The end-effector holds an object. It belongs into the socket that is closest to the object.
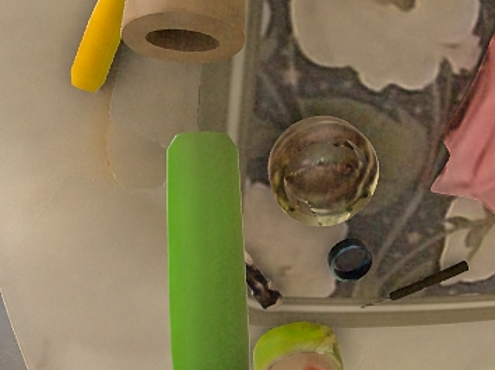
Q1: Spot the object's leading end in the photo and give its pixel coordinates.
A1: (202, 135)
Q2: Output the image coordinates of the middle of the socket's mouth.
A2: (182, 40)
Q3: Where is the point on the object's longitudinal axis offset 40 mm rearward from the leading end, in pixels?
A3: (209, 315)
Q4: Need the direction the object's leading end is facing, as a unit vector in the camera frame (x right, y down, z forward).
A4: [-0.04, -1.00, 0.07]
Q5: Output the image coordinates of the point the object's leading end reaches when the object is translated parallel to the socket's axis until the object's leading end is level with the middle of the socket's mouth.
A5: (209, 37)
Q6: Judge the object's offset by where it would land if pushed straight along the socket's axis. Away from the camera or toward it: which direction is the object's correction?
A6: Away from the camera.
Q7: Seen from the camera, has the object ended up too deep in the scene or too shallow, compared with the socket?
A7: Too shallow
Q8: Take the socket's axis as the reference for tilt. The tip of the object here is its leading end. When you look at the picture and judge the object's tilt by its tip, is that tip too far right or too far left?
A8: The tip is too far left.
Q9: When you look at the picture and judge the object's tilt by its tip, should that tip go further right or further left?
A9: The tip should go further right.
